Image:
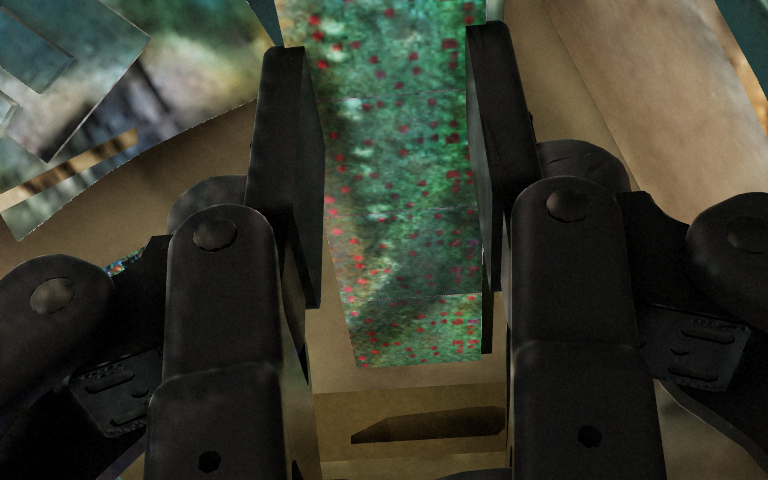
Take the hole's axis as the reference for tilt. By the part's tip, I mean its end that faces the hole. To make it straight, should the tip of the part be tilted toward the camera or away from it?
The tip should be tilted 6° toward the camera.
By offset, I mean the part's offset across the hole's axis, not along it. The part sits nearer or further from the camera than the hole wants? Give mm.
Further, 17.3 mm.
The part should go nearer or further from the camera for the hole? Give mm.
Nearer, 17.3 mm.
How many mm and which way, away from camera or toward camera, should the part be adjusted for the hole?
17.3 mm toward the camera.
